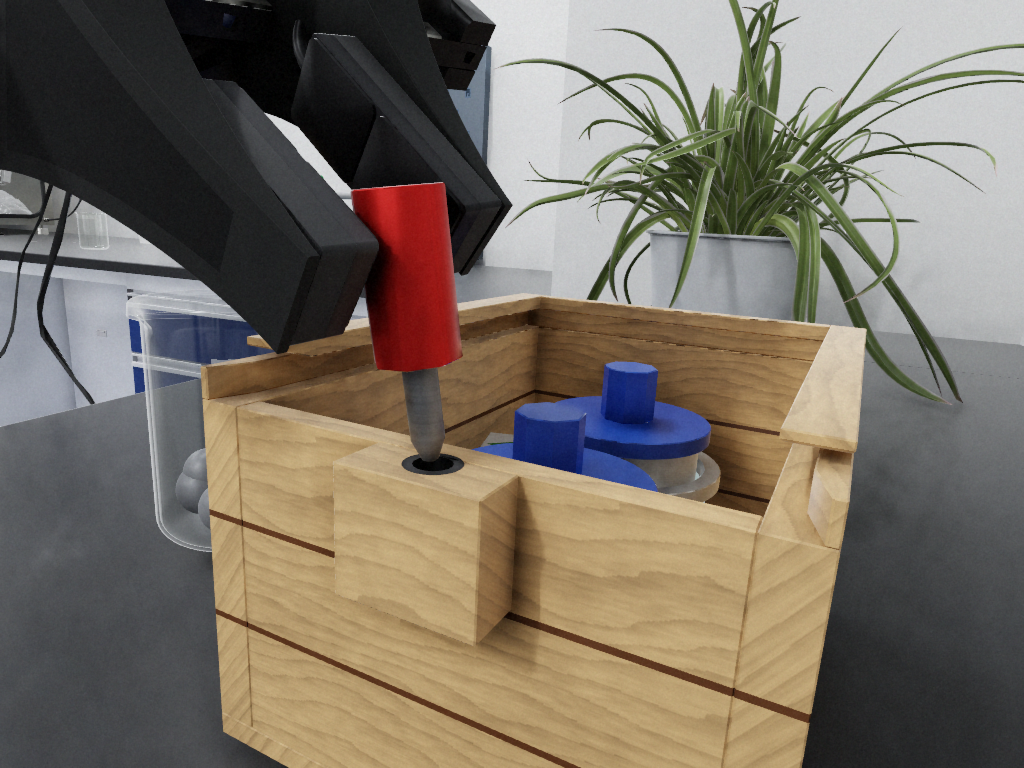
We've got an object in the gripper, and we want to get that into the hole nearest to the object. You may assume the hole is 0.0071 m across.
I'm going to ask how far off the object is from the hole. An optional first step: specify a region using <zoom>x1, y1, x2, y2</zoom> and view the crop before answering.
<zoom>280, 300, 540, 560</zoom>
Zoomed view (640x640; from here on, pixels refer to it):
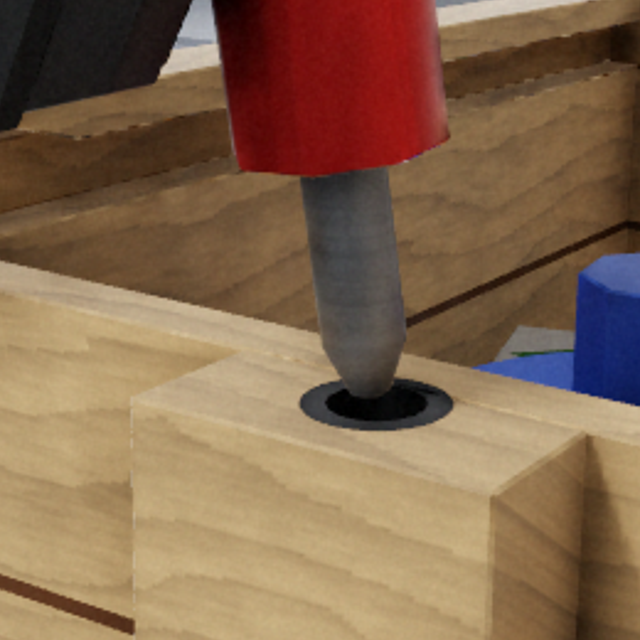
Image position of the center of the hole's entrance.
[376, 402]
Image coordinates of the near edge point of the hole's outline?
[376, 421]
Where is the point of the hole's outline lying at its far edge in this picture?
[377, 385]
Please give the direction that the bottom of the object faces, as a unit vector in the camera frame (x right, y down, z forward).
[0.08, 0.95, 0.29]
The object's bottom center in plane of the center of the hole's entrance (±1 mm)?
Yes
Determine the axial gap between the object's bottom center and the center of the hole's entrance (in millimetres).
1
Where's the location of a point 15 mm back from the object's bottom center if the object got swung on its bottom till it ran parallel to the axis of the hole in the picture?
[375, 186]
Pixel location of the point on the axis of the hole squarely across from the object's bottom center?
[377, 390]
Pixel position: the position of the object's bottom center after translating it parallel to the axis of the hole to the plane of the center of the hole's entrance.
[370, 404]
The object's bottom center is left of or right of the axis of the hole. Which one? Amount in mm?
0 mm
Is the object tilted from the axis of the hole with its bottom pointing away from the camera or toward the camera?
Away
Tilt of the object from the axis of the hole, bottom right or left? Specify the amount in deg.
8 deg right
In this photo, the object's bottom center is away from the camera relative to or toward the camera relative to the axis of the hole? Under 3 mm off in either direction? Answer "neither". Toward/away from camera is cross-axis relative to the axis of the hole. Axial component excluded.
neither
